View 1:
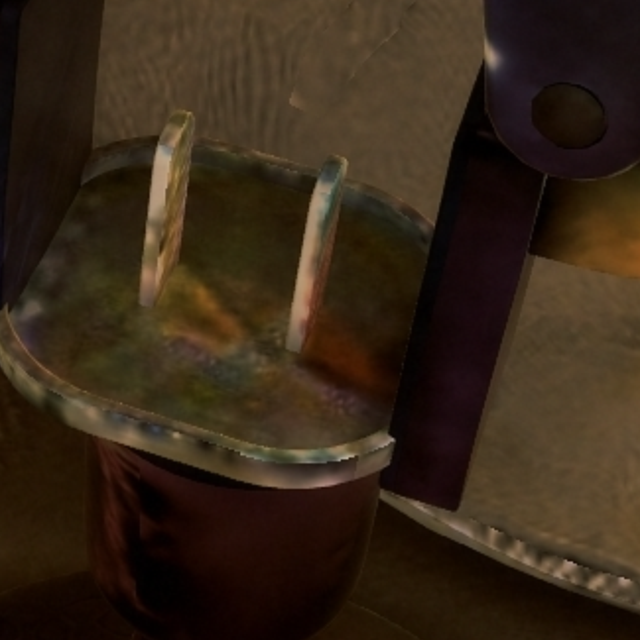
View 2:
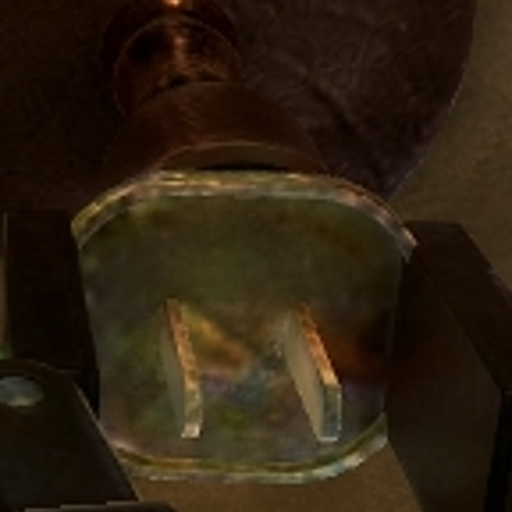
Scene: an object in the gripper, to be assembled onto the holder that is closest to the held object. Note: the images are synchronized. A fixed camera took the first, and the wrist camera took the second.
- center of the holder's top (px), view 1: [246, 358]
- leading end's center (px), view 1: [228, 315]
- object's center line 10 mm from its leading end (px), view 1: [241, 228]
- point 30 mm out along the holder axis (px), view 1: [281, 85]
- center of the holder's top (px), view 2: [237, 275]
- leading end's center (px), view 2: [229, 322]
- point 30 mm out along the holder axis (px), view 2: [285, 426]
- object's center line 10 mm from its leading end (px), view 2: [246, 371]
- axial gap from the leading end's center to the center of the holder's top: 6.6 mm
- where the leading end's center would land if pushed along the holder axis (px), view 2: [221, 292]
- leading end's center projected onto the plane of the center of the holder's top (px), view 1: [222, 370]
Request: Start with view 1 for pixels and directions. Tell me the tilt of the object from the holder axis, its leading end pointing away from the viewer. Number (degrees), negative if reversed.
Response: 0.6
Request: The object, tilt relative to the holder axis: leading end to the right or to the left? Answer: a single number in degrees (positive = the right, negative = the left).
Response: -1.1
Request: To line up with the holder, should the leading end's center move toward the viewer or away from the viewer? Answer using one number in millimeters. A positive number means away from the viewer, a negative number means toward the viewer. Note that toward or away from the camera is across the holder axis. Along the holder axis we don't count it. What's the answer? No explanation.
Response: 1.8
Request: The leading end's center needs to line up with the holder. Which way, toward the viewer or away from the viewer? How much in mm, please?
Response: away, 1.8 mm
